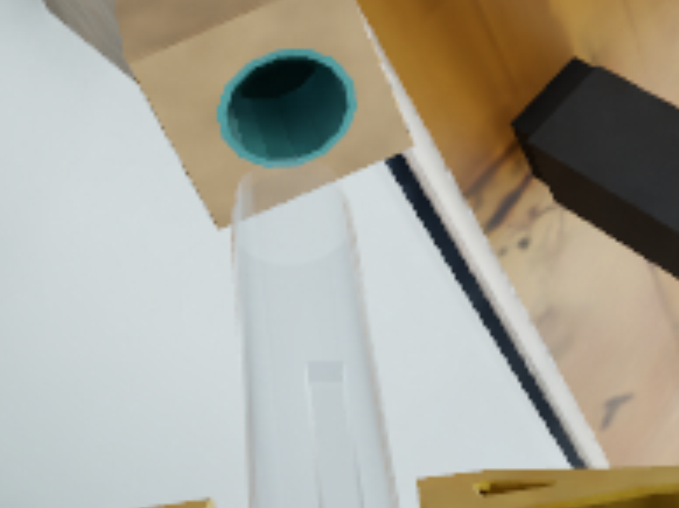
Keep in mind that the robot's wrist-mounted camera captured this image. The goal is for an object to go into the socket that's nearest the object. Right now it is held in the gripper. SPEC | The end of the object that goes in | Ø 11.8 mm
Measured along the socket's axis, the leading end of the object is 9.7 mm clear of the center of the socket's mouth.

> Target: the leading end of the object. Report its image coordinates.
(289, 200)
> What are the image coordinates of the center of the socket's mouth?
(287, 109)
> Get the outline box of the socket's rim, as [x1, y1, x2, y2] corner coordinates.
[226, 57, 347, 160]
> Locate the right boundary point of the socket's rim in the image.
(346, 89)
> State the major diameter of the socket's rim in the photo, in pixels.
125 px
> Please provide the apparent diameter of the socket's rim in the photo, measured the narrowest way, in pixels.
100 px
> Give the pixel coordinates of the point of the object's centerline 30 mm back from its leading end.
(316, 434)
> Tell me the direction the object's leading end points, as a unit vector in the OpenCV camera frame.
[-0.08, -0.48, 0.87]
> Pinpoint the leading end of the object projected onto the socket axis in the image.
(307, 164)
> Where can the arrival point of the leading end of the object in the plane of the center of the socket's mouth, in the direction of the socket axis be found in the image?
(271, 143)
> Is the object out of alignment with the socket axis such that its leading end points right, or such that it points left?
right
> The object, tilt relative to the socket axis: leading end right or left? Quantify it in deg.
right, 8°
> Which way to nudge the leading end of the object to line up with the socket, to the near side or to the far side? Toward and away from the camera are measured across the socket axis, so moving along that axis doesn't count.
near side
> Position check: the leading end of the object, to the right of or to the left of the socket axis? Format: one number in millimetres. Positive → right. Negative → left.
-2.7
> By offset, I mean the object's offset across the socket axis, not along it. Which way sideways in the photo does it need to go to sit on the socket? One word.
right
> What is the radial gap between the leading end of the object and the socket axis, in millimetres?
4.3 mm
